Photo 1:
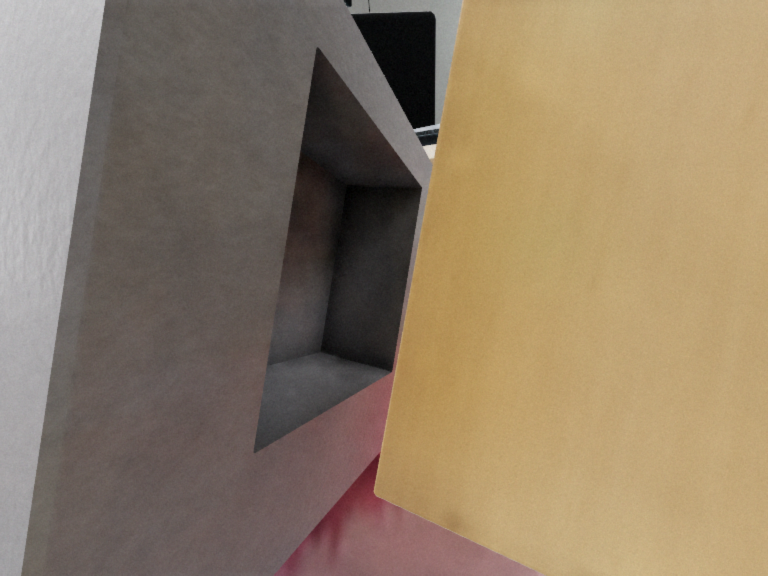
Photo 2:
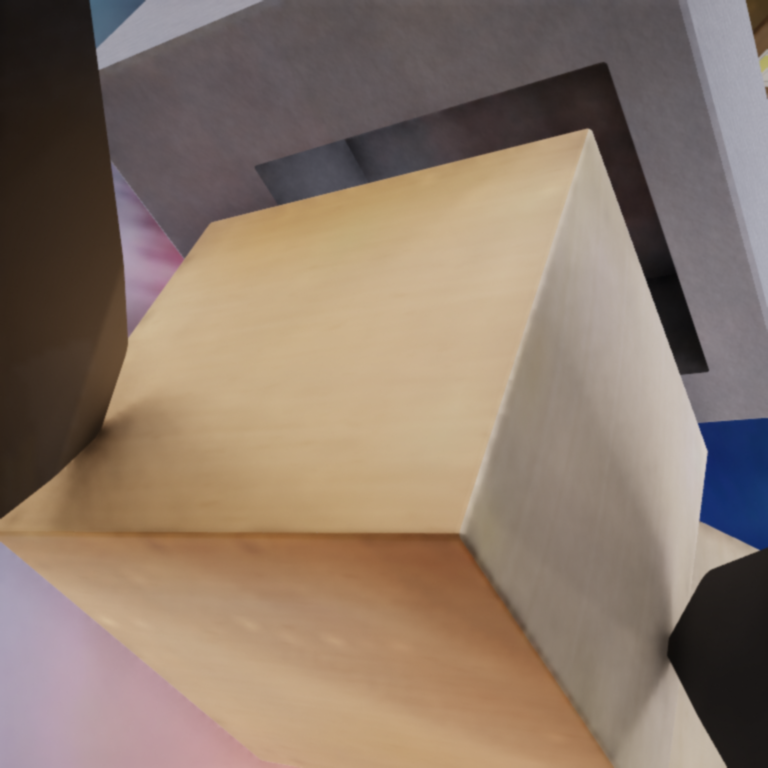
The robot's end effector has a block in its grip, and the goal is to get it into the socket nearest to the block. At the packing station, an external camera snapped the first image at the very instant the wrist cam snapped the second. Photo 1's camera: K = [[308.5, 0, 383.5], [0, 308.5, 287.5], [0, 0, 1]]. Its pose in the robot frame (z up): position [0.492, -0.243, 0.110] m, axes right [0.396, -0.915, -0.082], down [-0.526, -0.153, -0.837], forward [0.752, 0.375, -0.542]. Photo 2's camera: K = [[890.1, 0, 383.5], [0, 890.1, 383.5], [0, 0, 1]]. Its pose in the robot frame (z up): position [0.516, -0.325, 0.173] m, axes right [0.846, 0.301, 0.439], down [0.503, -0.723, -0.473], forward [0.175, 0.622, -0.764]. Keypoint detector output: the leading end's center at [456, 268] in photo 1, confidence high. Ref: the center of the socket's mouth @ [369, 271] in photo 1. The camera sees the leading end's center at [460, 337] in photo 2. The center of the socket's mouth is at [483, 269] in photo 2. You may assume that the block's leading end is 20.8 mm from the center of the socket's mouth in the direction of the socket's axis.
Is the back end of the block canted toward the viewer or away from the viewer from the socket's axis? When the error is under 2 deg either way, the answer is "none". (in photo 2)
none
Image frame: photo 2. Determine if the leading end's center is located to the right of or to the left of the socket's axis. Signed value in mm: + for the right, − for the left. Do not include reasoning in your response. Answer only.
0
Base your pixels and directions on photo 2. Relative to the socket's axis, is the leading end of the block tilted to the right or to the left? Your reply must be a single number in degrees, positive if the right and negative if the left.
1
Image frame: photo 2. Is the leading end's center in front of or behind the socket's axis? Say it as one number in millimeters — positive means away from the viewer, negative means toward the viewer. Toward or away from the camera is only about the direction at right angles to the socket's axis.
-5
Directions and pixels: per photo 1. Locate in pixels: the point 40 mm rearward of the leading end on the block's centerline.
[719, 307]
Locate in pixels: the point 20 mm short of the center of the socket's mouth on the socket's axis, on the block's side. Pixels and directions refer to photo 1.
[453, 283]
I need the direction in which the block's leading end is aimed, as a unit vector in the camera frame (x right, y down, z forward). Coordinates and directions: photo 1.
[-0.91, -0.17, 0.37]
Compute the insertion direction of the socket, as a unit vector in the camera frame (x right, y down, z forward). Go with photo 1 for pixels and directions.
[-0.91, -0.15, 0.37]
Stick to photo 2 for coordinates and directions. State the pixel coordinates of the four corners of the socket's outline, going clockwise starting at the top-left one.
[253, 166], [606, 60], [709, 371], [405, 403]
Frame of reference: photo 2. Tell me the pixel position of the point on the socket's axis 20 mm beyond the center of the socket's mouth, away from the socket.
[453, 352]
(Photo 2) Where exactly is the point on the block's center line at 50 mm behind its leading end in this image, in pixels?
[347, 633]
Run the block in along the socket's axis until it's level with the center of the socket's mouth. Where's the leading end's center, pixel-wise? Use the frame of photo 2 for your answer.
[491, 250]
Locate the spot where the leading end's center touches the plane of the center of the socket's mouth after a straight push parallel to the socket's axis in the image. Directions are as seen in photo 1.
[364, 256]
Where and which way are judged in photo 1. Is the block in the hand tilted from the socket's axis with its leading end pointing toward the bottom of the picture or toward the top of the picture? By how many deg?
Up, 1 deg
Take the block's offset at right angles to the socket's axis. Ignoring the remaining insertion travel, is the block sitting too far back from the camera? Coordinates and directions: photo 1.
No.
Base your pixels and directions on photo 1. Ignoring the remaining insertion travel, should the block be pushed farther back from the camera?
Yes.
